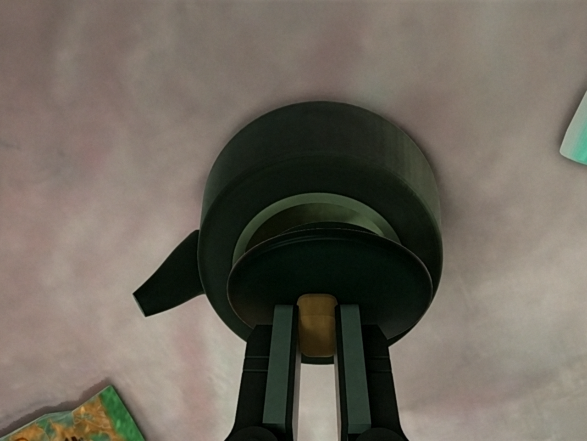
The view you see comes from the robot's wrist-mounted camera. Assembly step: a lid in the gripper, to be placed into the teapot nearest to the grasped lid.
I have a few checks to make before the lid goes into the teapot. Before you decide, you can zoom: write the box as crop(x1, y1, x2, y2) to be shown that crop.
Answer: crop(160, 50, 510, 400)
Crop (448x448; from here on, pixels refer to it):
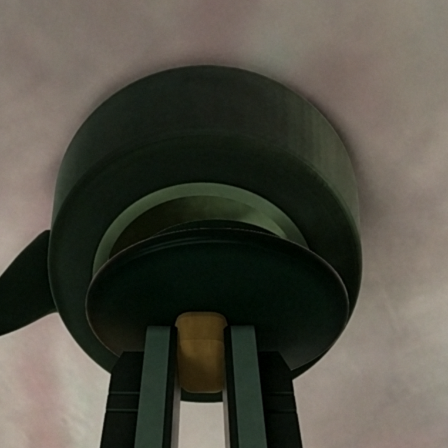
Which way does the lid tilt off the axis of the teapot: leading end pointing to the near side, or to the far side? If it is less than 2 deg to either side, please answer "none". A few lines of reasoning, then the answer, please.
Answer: If it were straight, the lid would be seen about 30° from end-on
It's seen about 53° from end-on
Its back end leans 53 - 30 = 23° to the far side, so its leading end points to the near side
So: near side
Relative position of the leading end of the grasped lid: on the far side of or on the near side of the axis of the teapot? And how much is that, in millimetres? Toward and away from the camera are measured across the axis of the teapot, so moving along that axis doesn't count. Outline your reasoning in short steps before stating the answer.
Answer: Leading end at (215, 275), teapot at (202, 286)
Gap along the axis ≈ 11.4 mm
Pushed straight in, it lands at (215, 253)
Its miss has a component of 33.0 px to the near side
Scale that way ≈ 3.31 px/mm
Offset = 33.0 / 3.31 = 10.0 mm
So: 10.0 mm to the near side
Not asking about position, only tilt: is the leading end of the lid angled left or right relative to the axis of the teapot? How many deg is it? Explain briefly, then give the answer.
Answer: Leading end at (215, 275)
20 mm back along its center line: (215, 346)
If it were straight, that would be at (215, 320)
The difference has a component of 0.2 px right
At about 4.53 px/mm, that's 0.2 / 4.53 = 0.0 mm
Its back end leans asin(0.0 / 20) = 0° that way
So: 0 deg
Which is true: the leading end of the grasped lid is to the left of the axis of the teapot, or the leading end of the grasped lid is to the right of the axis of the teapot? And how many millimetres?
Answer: 3.2 mm right
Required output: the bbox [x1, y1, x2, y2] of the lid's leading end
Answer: [129, 218, 302, 321]
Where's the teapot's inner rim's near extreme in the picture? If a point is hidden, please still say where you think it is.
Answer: (202, 195)
